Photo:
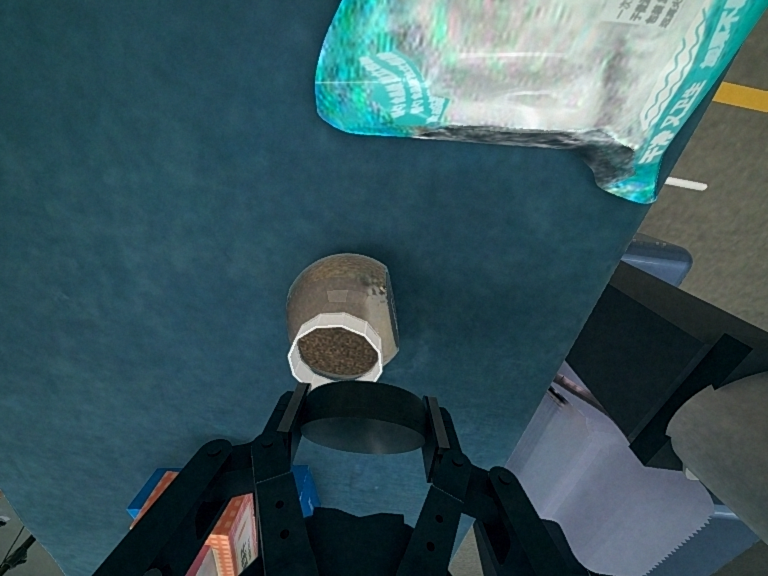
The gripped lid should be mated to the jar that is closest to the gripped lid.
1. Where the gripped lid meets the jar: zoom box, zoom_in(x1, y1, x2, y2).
zoom_in(250, 250, 500, 500)
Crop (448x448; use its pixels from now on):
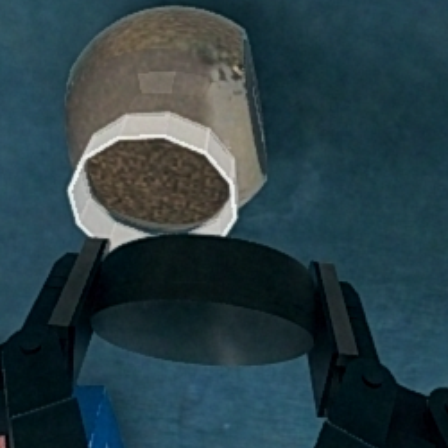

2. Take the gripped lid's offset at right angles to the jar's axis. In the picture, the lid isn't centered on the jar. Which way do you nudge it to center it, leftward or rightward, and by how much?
Leftward, 21.7 mm

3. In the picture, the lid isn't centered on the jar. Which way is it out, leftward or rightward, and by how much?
Rightward, 21.7 mm

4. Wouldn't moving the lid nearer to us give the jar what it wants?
Yes

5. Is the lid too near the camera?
No

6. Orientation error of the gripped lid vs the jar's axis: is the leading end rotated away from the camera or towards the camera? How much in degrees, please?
21° towards

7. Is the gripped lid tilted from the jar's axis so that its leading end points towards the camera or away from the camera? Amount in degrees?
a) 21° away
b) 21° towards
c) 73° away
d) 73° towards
b
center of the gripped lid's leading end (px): [208, 278]
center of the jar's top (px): [153, 204]
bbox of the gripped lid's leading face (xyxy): [102, 232, 313, 312]
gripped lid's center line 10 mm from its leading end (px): [204, 312]
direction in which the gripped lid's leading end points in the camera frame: [0.06, -0.74, 0.67]
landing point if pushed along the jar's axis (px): [213, 225]
